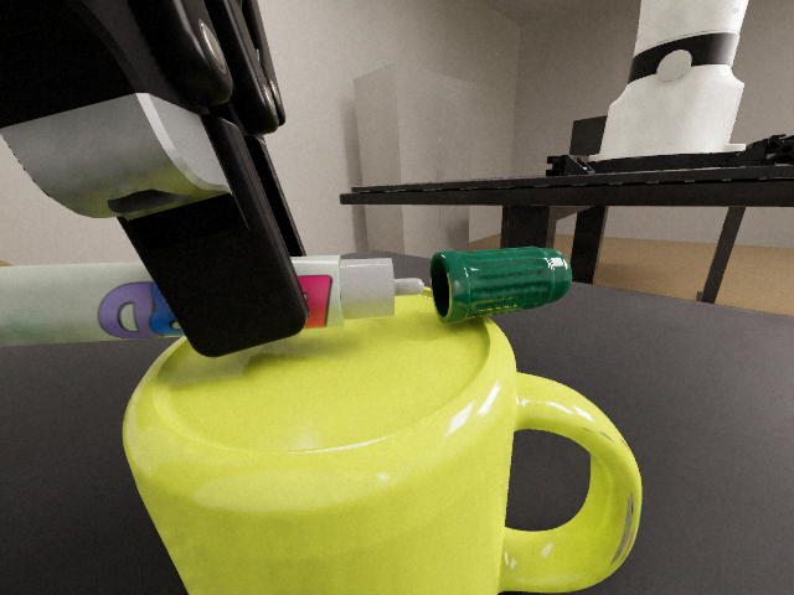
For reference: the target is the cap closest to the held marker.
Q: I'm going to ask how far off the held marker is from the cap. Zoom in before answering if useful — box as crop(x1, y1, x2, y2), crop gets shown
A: crop(230, 100, 510, 380)
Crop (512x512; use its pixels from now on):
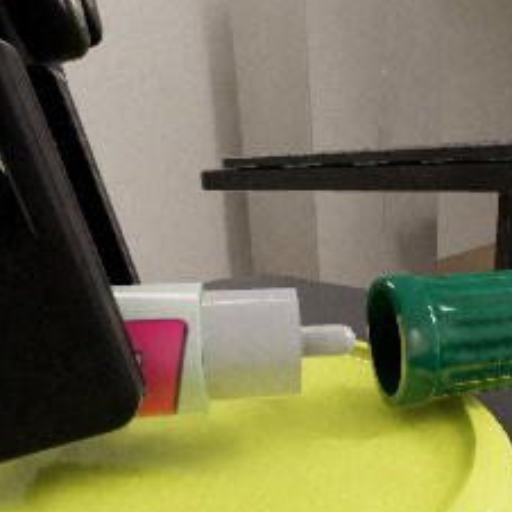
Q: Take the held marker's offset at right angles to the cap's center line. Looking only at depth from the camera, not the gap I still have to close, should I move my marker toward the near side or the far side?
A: Toward the far side.
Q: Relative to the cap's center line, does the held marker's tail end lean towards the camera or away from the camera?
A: Away
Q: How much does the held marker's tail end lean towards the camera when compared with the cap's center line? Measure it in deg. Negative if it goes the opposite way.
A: -2.4
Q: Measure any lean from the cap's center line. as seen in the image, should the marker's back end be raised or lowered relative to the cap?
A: it should be lowered.
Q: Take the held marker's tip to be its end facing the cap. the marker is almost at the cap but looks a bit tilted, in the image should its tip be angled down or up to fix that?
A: its tip should be angled up.
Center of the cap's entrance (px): (383, 342)
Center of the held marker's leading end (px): (355, 340)
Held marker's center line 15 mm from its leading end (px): (236, 345)
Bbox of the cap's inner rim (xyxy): [369, 289, 401, 395]
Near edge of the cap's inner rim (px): (400, 341)
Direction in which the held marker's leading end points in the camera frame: [0.99, -0.05, 0.10]
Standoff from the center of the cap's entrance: 5 mm
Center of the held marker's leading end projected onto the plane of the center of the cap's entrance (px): (396, 335)
